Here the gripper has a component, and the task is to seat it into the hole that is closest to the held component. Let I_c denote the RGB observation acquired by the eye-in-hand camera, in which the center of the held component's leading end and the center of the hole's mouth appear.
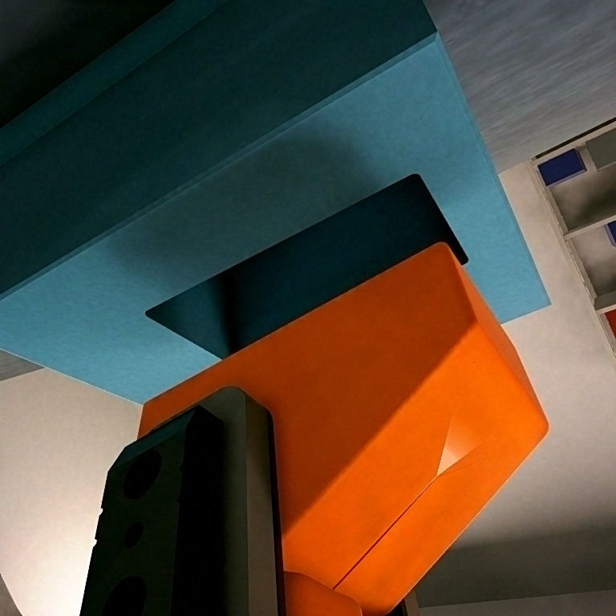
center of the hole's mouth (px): (307, 287)
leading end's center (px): (324, 376)
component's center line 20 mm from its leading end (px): (333, 472)
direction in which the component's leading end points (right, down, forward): [-0.06, -0.68, 0.73]
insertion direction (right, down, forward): [-0.14, -0.82, 0.56]
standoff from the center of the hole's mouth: 0.0253 m
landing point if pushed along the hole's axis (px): (305, 270)
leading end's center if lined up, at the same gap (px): (325, 390)

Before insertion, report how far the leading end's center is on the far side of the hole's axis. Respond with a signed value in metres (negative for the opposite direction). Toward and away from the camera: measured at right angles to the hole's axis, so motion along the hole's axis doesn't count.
-0.0062

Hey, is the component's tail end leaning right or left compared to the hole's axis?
left

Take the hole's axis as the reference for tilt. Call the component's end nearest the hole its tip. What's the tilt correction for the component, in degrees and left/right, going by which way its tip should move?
3° left

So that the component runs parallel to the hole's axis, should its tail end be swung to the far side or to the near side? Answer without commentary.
far side

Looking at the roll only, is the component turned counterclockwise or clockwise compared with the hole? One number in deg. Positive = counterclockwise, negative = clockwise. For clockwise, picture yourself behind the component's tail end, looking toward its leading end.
3

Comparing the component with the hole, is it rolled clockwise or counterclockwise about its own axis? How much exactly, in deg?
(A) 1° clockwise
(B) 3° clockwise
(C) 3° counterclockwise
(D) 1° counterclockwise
C
